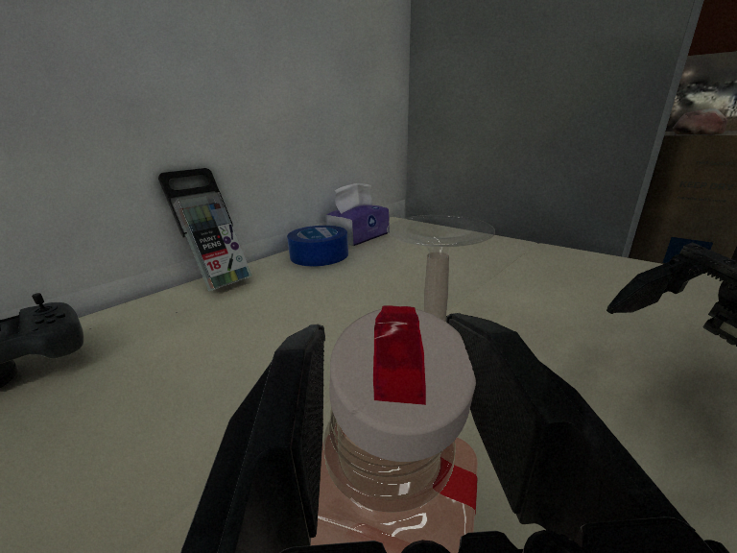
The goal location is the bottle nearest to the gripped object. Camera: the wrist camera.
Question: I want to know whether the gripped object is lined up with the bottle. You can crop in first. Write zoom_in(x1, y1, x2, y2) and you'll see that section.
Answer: zoom_in(300, 310, 530, 540)
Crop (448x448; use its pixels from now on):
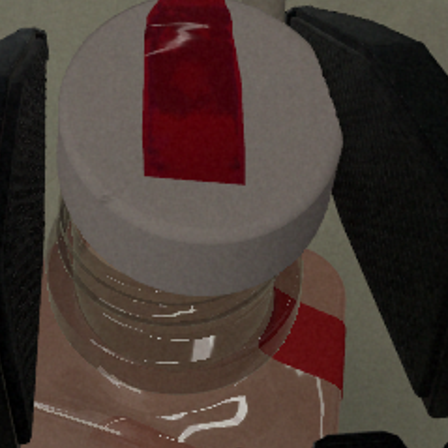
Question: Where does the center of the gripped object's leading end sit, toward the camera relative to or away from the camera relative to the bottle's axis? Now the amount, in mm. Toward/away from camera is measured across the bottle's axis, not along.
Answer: toward, 1 mm
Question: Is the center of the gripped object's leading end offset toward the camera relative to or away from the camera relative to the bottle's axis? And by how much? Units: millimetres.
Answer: toward, 1 mm
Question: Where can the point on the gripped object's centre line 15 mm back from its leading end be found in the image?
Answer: (199, 93)
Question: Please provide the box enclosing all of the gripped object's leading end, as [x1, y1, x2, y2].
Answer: [58, 42, 330, 297]
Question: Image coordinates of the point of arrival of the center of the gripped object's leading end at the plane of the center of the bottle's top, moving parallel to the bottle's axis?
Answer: (193, 193)
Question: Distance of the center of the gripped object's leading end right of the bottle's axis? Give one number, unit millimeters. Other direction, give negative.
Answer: 3
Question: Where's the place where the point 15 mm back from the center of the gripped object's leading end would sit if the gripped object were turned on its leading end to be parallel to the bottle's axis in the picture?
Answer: (193, 66)
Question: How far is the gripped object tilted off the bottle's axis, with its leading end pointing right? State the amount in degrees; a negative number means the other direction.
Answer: -2.7
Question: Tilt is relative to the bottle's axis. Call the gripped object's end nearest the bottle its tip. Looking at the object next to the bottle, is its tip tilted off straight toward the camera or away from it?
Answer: Its tip is tilted off away from the camera.
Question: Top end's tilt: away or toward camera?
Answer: toward
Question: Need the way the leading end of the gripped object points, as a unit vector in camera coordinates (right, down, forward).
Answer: [0.01, 0.73, 0.68]
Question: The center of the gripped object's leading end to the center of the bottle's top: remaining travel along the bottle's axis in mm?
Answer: 8 mm
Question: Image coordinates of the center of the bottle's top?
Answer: (172, 190)
